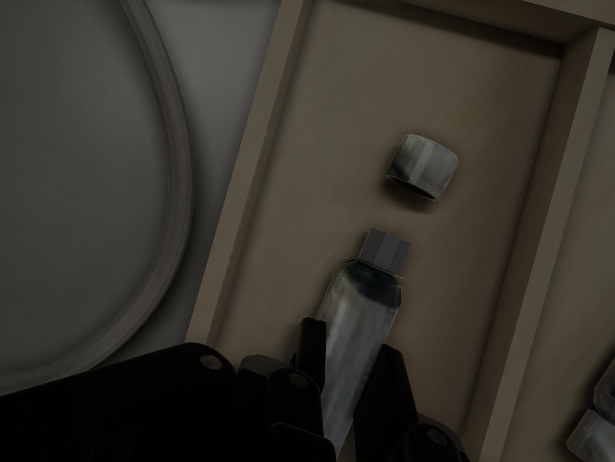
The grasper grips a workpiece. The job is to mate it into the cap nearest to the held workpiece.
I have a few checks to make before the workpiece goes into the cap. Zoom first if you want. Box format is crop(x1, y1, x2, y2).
crop(260, 120, 550, 410)
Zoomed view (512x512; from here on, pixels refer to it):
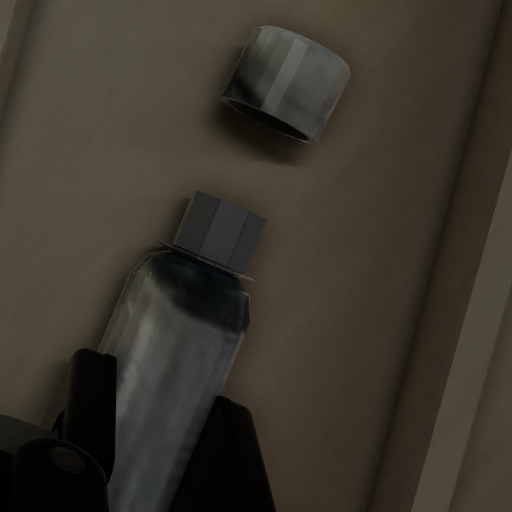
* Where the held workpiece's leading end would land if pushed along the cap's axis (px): [270, 123]
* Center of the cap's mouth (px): [267, 120]

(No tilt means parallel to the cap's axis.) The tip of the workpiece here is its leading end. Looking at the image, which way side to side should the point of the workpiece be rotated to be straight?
Right

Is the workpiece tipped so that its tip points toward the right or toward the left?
Its tip points toward the left.
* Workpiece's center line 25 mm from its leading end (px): [173, 342]
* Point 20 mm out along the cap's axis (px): [213, 228]

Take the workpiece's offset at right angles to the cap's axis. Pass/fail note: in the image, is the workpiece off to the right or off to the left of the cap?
Off to the right
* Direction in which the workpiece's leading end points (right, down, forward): [0.38, -0.92, -0.01]
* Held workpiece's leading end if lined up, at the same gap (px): [226, 202]

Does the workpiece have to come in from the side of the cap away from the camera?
Yes

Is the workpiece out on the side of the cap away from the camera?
Yes
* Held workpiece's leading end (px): [230, 204]
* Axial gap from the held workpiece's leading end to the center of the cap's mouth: 15.2 mm
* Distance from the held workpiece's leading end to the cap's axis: 2.3 mm
